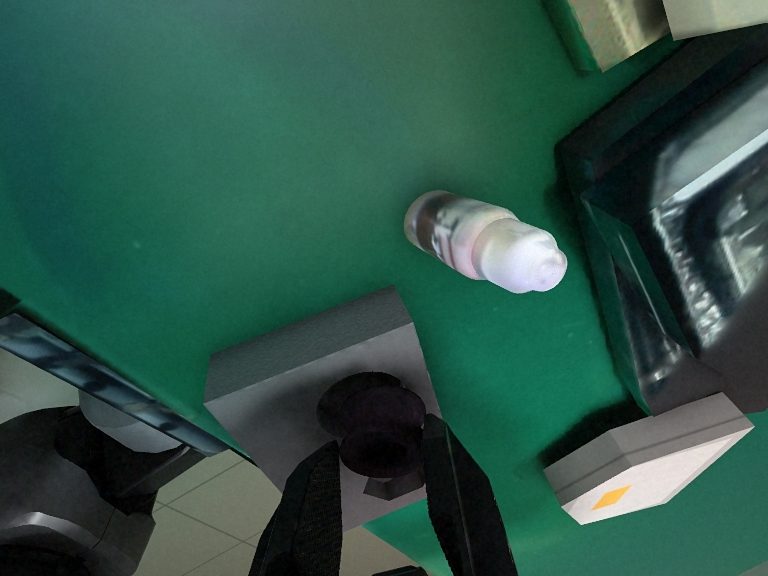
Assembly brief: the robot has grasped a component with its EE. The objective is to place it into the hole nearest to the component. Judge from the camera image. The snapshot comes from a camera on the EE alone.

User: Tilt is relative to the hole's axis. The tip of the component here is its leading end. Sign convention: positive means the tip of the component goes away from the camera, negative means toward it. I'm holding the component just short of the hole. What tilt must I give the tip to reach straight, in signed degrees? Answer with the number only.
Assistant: 1.5
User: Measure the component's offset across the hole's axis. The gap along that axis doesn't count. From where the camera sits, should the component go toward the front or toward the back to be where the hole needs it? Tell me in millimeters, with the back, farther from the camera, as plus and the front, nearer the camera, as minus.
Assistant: -1.2 mm
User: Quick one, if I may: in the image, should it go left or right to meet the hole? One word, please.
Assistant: left
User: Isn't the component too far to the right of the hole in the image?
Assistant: Yes
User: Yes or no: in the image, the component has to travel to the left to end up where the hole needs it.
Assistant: Yes
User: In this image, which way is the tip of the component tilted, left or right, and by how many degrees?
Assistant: Right, 11.9 degrees
